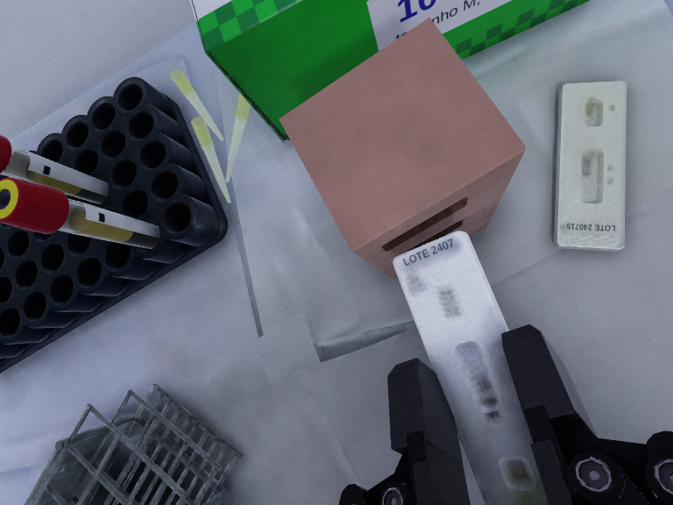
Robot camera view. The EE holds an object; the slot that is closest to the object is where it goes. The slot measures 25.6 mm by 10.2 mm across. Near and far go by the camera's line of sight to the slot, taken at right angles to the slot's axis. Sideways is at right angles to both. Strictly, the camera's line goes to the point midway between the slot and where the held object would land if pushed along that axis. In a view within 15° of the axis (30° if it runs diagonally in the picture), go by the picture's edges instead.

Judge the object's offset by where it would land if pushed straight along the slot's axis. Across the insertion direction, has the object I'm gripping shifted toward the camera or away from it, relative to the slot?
It has shifted toward the camera.

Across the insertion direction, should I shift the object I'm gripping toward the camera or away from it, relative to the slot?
I should shift it away from the camera.

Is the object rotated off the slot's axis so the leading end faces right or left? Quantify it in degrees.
Right, 9 degrees

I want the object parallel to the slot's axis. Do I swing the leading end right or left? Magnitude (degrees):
Left, 9 degrees

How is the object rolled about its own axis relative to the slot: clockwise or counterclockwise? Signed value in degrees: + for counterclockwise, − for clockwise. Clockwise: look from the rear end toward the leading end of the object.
16

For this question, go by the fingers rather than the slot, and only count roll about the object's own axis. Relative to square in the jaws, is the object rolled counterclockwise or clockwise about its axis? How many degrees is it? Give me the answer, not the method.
Counterclockwise, 1 degree

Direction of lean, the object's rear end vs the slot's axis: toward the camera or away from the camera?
Away

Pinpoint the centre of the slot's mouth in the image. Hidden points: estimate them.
[424, 225]

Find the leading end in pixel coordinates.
[426, 244]

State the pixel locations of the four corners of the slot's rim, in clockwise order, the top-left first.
[380, 246], [468, 195], [466, 205], [386, 252]

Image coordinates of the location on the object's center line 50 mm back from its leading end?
[506, 440]

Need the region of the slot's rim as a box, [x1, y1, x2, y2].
[380, 195, 468, 252]

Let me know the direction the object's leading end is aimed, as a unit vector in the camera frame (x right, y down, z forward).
[-0.33, -0.93, 0.18]

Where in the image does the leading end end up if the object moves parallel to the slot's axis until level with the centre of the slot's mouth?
[416, 226]

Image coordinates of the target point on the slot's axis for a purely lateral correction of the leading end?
[435, 242]

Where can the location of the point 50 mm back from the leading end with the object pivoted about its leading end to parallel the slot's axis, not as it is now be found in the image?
[541, 432]
